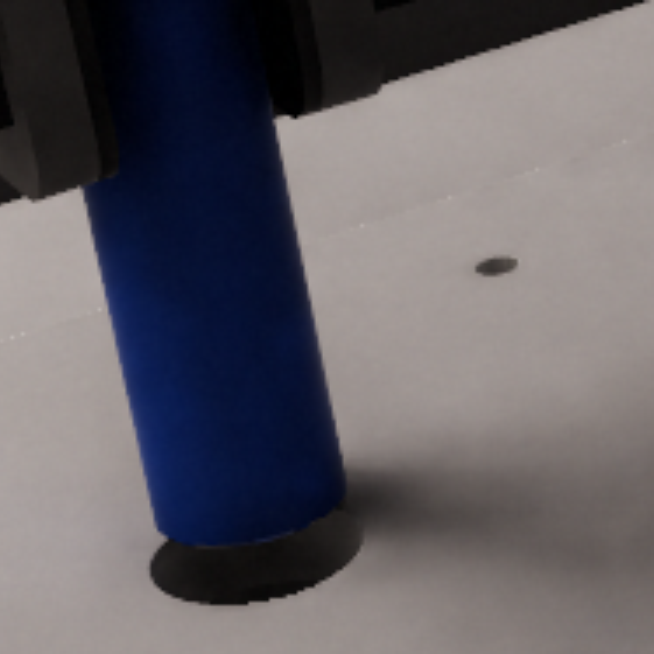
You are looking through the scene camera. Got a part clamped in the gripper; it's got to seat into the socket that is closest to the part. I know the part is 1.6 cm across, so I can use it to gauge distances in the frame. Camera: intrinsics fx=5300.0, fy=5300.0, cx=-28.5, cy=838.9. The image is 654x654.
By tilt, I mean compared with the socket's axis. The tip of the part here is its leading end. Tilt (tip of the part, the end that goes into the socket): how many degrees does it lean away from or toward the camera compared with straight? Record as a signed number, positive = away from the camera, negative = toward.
-4°
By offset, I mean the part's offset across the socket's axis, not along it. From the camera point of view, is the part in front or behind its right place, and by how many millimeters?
Behind, 6 mm
